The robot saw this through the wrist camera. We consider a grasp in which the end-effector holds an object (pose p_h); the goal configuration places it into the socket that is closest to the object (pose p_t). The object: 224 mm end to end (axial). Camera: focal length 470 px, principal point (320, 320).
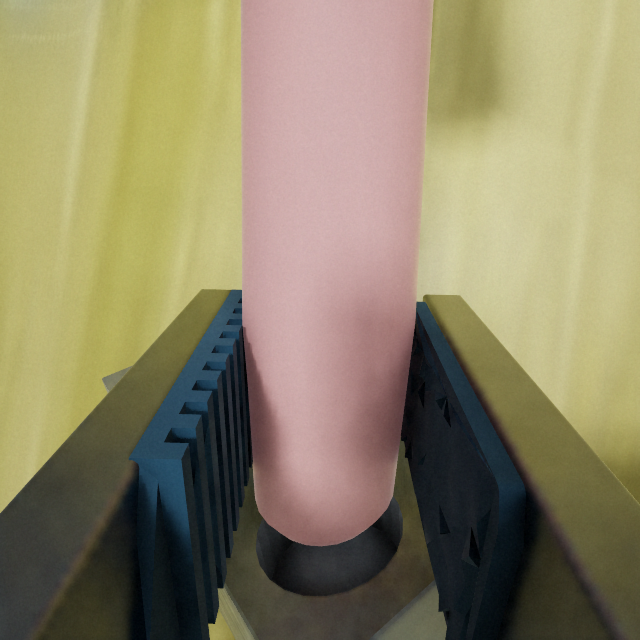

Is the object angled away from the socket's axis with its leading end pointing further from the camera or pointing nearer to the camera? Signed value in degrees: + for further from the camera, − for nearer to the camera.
0

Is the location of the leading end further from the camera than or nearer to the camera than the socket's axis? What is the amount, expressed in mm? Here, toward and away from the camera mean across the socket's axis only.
1.8 mm further

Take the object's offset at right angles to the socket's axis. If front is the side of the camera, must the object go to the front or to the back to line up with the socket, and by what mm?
To the front, 1.8 mm.
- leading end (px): (324, 499)
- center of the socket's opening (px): (329, 526)
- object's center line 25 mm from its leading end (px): (326, 377)
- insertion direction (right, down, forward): [0.11, 0.88, 0.47]
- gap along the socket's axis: 4.4 mm
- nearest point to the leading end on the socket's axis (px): (326, 508)
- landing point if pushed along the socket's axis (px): (327, 517)
